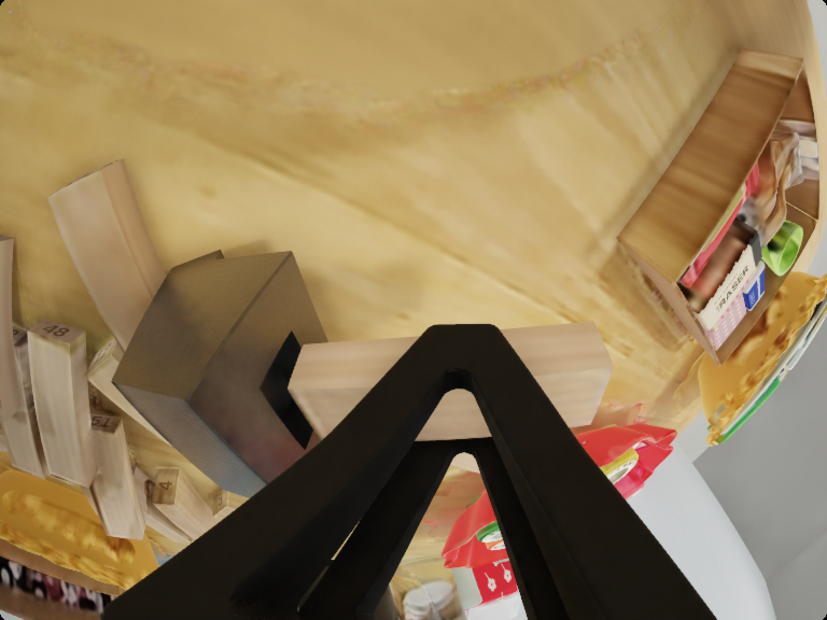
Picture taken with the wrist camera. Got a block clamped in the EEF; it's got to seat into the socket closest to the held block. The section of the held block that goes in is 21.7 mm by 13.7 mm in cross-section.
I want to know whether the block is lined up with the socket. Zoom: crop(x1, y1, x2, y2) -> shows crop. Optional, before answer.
crop(150, 160, 610, 620)
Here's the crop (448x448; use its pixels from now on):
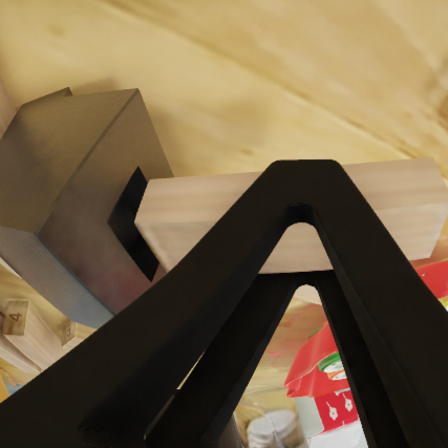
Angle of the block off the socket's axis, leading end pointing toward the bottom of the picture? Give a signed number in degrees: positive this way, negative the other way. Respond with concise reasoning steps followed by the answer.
Leading end at (157, 228)
50 mm back along its center line: (366, 217)
If it were straight, that would be at (369, 236)
The difference has a component of 20.4 px toward the top of the picture
At about 4.49 px/mm, that's 20.4 / 4.49 = 4.5 mm
Its back end leans asin(4.5 / 50) = 5° that way, so its leading end points toward the bottom of the picture
So: 5
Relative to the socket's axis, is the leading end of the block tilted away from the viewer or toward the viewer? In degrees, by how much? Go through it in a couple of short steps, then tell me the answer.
If it were straight, the block would be seen about 61° from end-on
It's seen about 65° from end-on
Its back end leans 65 - 61 = 4° away from the viewer, so its leading end points toward the viewer
So: toward, 4°
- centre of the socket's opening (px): (144, 227)
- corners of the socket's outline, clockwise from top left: (138, 164), (172, 230), (151, 283), (105, 222)
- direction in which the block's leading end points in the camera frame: [-0.99, 0.09, 0.13]
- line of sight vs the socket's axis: 59°
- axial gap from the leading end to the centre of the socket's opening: 3.8 mm
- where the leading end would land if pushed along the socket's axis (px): (144, 227)
